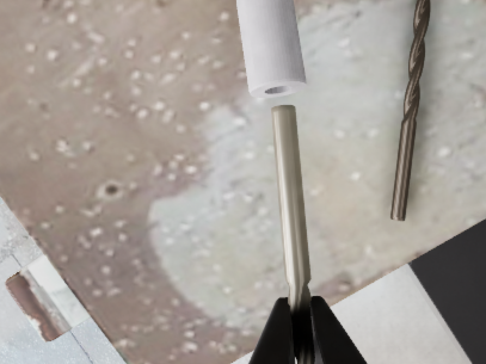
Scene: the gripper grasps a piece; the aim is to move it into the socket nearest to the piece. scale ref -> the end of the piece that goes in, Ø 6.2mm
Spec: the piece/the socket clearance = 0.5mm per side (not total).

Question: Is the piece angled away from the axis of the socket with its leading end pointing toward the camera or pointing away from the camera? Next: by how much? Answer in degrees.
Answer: Away, 2°

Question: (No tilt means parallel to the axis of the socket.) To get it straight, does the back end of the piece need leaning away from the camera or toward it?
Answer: Away from the camera

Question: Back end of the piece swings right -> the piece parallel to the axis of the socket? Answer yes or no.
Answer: Yes

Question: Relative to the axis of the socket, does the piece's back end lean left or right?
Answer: Left

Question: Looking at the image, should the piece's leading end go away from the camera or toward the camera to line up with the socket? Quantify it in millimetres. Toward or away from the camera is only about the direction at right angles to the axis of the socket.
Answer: Away, 4.2 mm

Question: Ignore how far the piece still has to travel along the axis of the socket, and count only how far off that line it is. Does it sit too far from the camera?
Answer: No.
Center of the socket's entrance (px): (278, 90)
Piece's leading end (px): (283, 107)
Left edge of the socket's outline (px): (264, 92)
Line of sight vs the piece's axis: 76°
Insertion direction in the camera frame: [-0.14, -0.98, 0.13]
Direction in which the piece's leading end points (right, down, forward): [-0.07, -0.98, 0.17]
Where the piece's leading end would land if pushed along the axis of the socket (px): (279, 85)
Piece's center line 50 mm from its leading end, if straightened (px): (314, 313)
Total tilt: 4°
